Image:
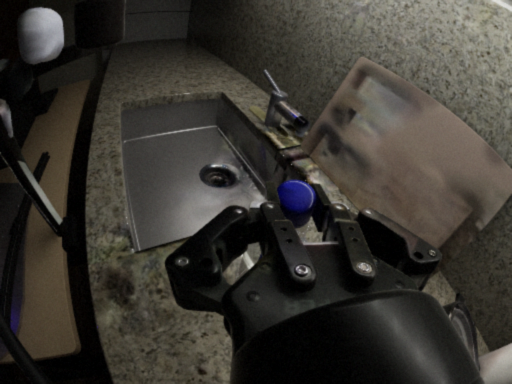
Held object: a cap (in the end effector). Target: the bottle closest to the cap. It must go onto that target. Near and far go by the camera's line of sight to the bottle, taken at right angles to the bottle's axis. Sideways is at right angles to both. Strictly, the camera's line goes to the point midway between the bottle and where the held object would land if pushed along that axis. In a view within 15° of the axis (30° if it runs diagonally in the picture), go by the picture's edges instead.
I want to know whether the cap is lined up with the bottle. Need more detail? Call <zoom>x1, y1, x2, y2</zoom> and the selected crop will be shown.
<zoom>230, 160, 330, 260</zoom>
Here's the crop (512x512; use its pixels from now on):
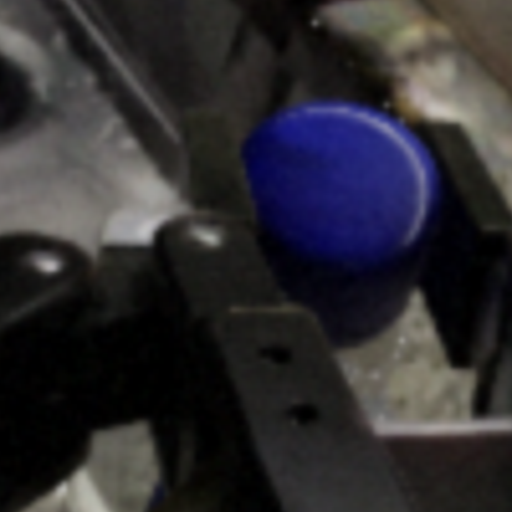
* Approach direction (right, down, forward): [-0.19, 0.68, 0.71]
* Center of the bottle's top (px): [336, 319]
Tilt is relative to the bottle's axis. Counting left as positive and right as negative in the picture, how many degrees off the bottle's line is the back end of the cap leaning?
6°
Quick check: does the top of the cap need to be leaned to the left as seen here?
No.
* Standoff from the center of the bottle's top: 13.1 mm
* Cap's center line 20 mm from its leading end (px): [337, 189]
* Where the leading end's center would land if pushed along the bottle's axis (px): [293, 314]
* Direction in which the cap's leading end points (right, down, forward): [0.00, 0.59, 0.81]
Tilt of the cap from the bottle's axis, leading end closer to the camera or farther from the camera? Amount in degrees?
Farther, 12°
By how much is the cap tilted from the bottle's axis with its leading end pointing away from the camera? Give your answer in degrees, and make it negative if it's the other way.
+12
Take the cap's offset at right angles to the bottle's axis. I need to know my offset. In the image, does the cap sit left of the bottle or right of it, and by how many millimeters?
Left of it, 6.7 mm
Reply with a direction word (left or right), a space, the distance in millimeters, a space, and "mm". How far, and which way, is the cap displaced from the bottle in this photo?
left 6.7 mm
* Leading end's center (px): [318, 263]
